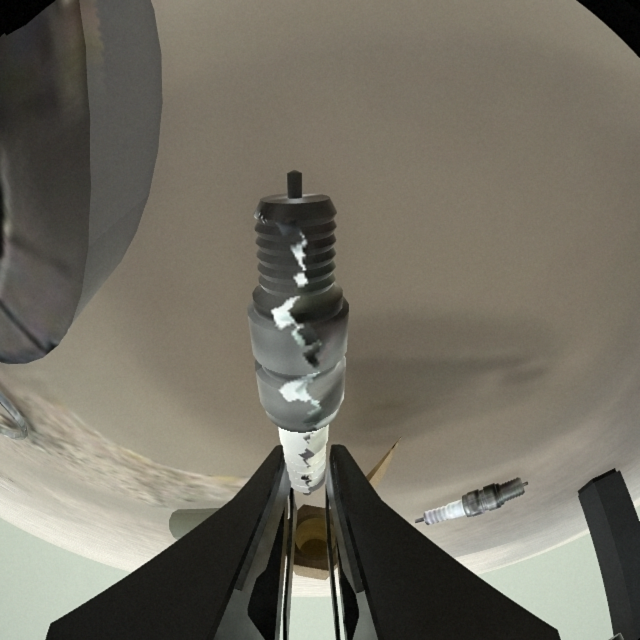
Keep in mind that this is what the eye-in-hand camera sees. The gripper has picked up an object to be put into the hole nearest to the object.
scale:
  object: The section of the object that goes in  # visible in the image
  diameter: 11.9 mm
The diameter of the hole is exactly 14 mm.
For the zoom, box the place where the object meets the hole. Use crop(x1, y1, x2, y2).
crop(240, 400, 440, 600)
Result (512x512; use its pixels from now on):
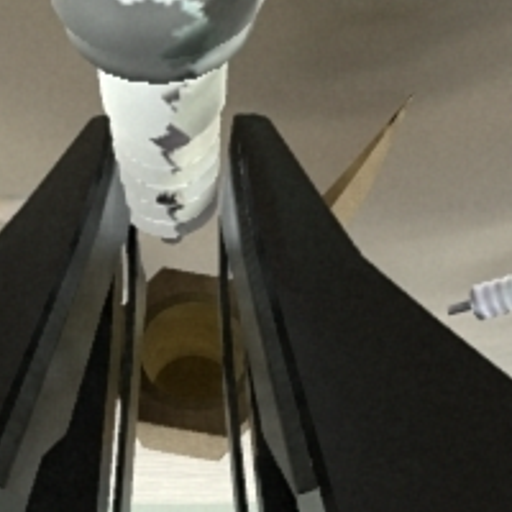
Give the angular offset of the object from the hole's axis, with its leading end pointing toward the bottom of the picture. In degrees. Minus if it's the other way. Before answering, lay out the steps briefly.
Leading end at (172,234)
30 mm back along its center line: (163,81)
If it were straight, that would be at (166,125)
The difference has a component of 45.6 px toward the top of the picture
At about 9.24 px/mm, that's 45.6 / 9.24 = 4.9 mm
Its back end leans asin(4.9 / 30) = 9° that way, so its leading end points toward the bottom of the picture
Final answer: 9
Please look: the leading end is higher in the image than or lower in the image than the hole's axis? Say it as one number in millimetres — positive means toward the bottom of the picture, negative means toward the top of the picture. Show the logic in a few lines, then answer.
Leading end at (172,234), hole at (194,350)
Gap along the axis ≈ 14.9 mm
Pushed straight in, it lands at (174,269)
Its miss has a component of 81.2 px toward the top of the picture
Scale that way ≈ 6.84 px/mm
Offset = 81.2 / 6.84 = 11.9 mm
Final answer: -11.9
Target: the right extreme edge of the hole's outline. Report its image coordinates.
(248,350)
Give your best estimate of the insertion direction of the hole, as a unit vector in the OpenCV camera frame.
[-0.01, 0.77, 0.64]
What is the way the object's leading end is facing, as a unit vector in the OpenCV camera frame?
[0.00, 0.86, 0.51]
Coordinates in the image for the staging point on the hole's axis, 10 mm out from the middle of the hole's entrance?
(194,334)
